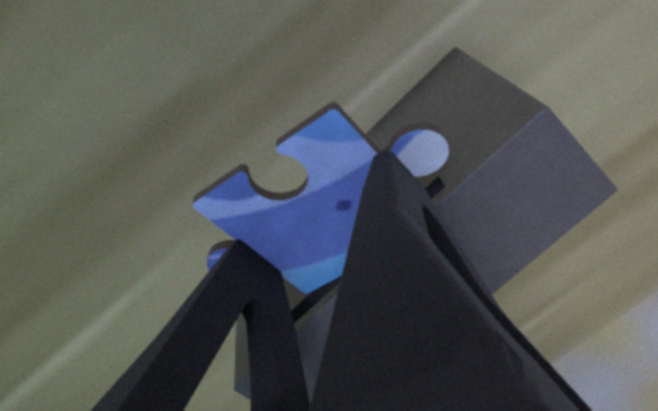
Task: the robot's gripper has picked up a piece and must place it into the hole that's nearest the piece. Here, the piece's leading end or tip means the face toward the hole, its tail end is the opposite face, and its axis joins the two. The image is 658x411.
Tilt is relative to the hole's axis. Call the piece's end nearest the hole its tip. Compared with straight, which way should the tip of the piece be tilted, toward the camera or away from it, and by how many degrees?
Toward the camera, 9°
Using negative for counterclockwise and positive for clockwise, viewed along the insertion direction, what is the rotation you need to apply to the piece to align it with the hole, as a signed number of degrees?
-15°
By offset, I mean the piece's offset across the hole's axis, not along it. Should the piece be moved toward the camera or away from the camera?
away from the camera
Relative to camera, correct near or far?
Far
